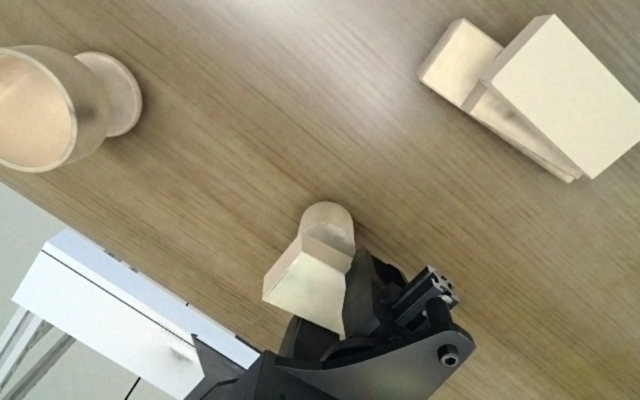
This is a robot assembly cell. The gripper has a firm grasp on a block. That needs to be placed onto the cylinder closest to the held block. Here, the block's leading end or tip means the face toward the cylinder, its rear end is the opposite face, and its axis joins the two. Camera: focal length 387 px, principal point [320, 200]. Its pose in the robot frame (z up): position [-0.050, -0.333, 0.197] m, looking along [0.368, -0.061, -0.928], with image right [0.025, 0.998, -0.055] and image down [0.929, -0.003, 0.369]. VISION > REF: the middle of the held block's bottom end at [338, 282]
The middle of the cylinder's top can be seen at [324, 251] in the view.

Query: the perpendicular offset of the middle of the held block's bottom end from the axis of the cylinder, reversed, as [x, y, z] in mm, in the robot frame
[-7.4, -6.8, 0.0]

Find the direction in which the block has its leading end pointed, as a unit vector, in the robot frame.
[-0.16, -0.10, -0.98]

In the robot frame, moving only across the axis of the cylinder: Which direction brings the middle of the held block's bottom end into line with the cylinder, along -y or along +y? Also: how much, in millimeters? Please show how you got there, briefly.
Move right ≈ -7.2 mm, along [0.06, 1.00, 0.00]
Move to the far side ≈ -7.0 mm, along [1.00, -0.06, 0.00]
y: -7.2 × 1.0 + -7.0 × -0.06 = -6.8 mm
Final answer: 6.8 mm -y

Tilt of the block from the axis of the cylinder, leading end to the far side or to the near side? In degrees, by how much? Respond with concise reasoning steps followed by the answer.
If it were straight, the block would be seen about 34° from end-on
It's seen about 43° from end-on
Its rear end leans 43 - 34 = 9° to the far side, so its leading end points to the near side
Final answer: 9 degrees to the near side

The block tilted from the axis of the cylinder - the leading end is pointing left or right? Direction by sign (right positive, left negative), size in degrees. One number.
-6

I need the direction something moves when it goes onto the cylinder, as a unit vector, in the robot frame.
[0.00, 0.00, -1.00]

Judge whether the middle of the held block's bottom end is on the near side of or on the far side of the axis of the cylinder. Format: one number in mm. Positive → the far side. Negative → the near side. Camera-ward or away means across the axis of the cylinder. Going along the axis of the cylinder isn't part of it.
7.0

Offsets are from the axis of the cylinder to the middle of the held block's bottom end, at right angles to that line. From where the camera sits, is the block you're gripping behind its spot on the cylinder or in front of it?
Behind

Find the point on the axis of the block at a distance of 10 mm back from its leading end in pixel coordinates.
[340, 298]

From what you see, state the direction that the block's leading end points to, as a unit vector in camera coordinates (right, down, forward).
[-0.05, -0.51, 0.86]

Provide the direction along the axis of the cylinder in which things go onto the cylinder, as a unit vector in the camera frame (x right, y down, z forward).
[0.06, -0.37, 0.93]

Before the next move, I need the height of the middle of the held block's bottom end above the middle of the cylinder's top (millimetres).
16.3

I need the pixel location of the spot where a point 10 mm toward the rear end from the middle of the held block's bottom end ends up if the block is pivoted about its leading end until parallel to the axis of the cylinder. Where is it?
[338, 295]

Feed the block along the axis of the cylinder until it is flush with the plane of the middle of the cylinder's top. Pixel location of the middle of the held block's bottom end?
[338, 264]
